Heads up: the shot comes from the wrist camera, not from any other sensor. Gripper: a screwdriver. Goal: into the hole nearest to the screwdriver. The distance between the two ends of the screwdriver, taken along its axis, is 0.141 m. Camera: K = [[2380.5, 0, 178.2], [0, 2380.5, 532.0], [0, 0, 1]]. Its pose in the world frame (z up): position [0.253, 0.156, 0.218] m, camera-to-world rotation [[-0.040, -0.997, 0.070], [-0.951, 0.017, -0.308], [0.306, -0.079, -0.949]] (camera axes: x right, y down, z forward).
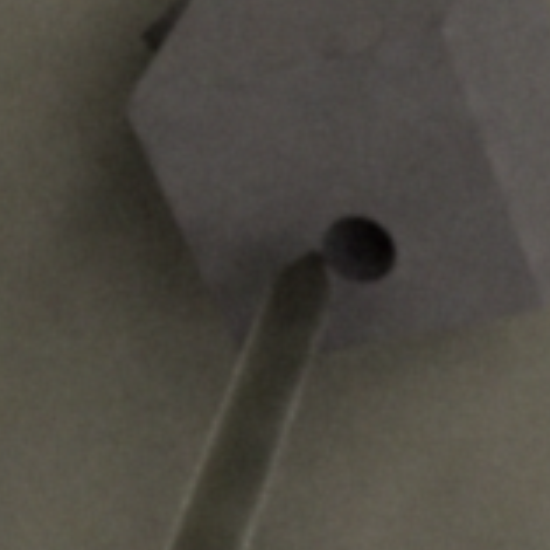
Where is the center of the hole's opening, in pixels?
[358, 249]

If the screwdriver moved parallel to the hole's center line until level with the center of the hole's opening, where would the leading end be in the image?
[323, 236]

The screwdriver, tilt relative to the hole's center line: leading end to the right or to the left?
Left

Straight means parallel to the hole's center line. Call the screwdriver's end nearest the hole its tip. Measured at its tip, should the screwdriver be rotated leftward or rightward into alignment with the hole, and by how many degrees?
Rightward, 2°

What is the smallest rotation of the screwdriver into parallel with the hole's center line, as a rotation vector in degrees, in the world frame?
[-3, -3, -1]

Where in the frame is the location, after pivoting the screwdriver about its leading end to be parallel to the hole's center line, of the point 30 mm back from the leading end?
[212, 475]

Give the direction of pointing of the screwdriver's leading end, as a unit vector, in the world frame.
[0.62, -0.46, -0.63]

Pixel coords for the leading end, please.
[314, 256]

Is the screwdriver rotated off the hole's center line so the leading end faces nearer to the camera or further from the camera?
Further

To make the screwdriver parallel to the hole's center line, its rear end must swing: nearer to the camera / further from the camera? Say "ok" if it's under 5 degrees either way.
ok
